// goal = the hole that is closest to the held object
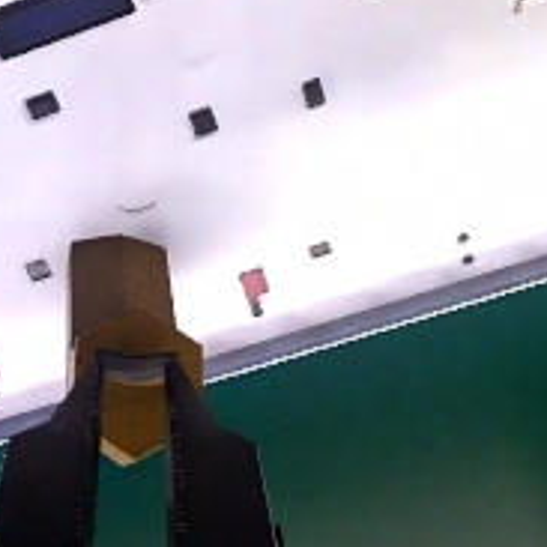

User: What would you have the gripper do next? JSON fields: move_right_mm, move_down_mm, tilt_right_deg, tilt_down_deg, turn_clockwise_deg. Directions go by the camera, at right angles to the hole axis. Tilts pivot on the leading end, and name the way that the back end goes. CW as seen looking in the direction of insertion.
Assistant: {"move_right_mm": 1.5, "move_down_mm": -0.2, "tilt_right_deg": 6, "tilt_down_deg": 0, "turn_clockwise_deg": 0}
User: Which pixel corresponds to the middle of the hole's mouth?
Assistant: [139, 380]
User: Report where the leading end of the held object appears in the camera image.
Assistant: [133, 379]
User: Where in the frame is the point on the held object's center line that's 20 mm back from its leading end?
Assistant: [135, 364]
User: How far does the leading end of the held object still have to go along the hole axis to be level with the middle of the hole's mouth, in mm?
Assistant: Can't tell exactly from nearly end-on: about 0 to 7 mm. A look from the side would help.
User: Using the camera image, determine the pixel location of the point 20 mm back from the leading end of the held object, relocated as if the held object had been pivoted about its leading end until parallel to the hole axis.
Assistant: [146, 365]
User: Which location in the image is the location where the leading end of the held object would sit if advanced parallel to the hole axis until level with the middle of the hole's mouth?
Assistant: [132, 380]
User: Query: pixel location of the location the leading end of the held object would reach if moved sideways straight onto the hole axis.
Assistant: [140, 378]
